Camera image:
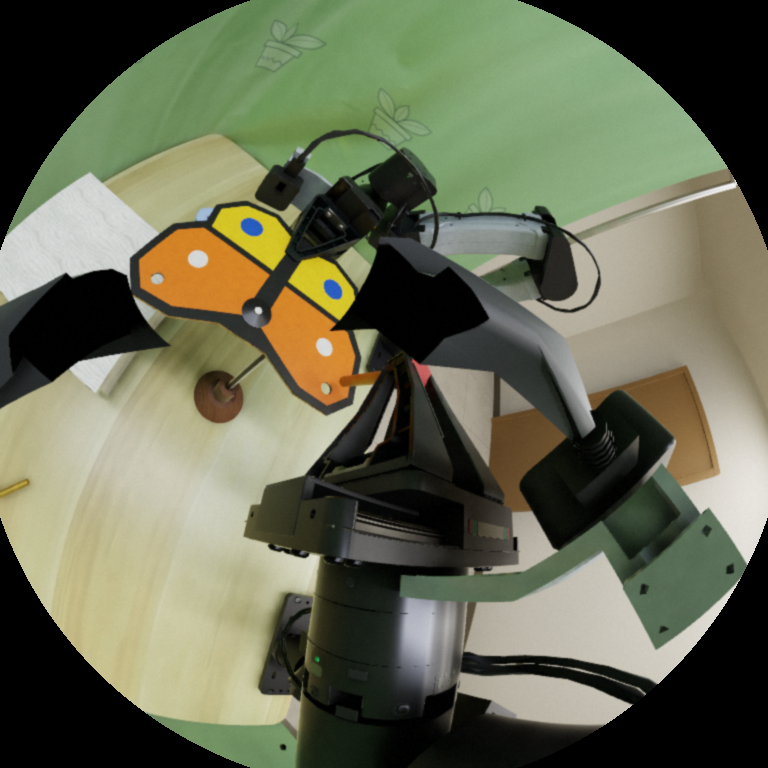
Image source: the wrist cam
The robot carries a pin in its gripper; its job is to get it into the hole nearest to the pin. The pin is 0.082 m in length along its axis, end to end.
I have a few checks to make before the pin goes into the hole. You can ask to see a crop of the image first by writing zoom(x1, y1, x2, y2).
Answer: zoom(310, 330, 410, 430)
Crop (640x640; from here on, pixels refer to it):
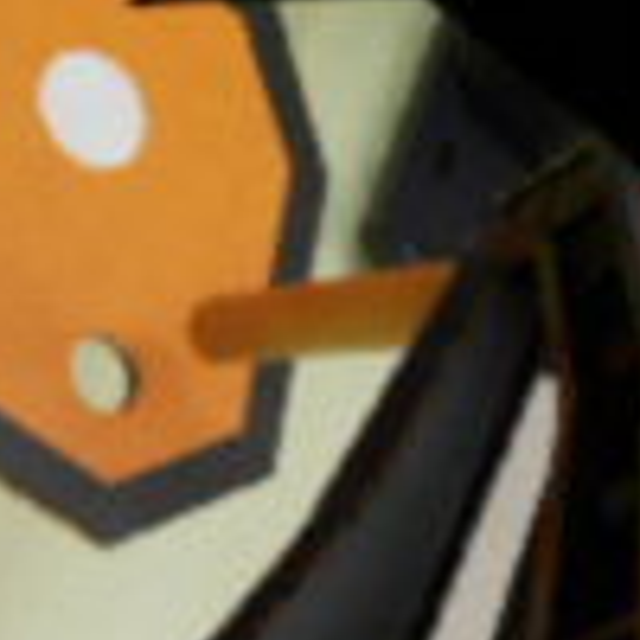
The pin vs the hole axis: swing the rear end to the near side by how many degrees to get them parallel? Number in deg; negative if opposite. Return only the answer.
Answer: -13
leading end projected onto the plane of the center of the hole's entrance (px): (132, 364)
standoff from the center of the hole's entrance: 16.4 mm
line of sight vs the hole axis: 37 degrees
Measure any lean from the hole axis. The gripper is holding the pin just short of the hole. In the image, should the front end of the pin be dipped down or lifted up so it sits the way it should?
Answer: down
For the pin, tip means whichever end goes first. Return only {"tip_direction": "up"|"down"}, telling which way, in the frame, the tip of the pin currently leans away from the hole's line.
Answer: {"tip_direction": "up"}
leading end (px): (211, 330)
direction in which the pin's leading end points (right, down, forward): [-0.60, 0.05, 0.80]
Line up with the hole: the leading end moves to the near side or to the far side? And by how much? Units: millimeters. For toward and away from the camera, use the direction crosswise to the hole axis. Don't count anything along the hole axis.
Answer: near side, 4.3 mm
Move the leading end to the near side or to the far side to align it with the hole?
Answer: near side
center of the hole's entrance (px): (105, 373)
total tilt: 16 degrees
